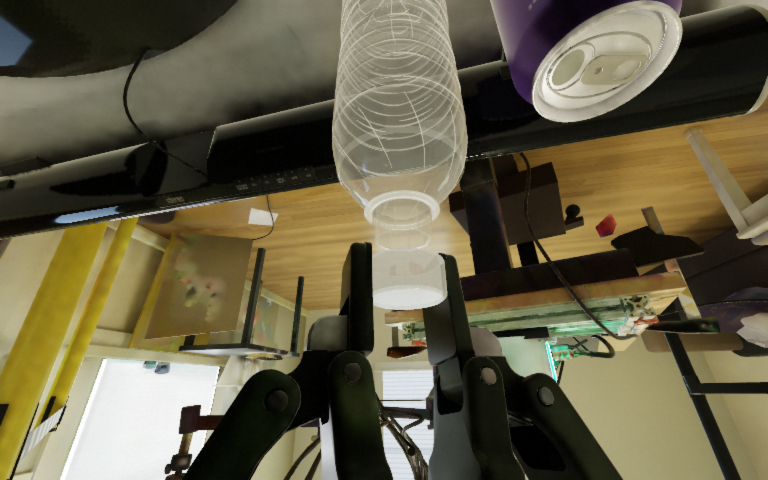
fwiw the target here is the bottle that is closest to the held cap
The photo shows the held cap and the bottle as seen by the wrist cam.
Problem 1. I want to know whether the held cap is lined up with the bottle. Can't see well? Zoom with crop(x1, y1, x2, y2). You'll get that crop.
crop(340, 170, 490, 320)
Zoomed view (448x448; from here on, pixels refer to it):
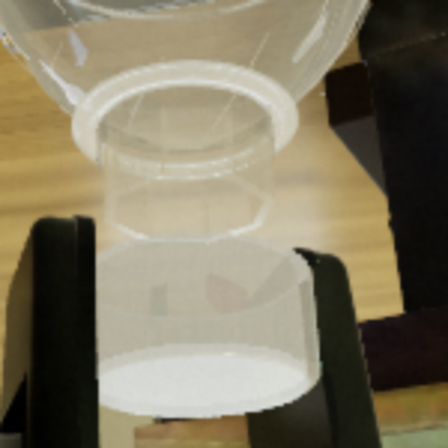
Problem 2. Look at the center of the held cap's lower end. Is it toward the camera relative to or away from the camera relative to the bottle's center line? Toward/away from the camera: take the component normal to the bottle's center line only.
Toward
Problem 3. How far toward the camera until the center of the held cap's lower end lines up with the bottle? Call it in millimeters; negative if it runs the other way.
-6.7
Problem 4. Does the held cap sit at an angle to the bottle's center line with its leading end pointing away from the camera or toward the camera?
Away
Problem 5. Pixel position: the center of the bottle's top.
[186, 210]
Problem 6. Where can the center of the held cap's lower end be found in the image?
[192, 281]
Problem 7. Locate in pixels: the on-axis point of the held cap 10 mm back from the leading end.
[195, 360]
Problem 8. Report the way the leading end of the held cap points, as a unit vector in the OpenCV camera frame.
[-0.01, -0.89, 0.45]
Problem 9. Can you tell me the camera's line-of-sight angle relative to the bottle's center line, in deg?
65 degrees
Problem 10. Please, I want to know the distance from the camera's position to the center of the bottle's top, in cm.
12.3 cm
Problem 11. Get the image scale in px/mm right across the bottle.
7.4
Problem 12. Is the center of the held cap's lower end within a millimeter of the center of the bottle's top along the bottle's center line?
No
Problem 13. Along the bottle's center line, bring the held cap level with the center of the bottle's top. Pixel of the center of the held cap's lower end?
[188, 189]
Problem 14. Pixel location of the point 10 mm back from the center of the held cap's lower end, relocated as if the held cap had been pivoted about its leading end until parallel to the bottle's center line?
[195, 361]
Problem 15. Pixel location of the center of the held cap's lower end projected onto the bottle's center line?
[190, 299]
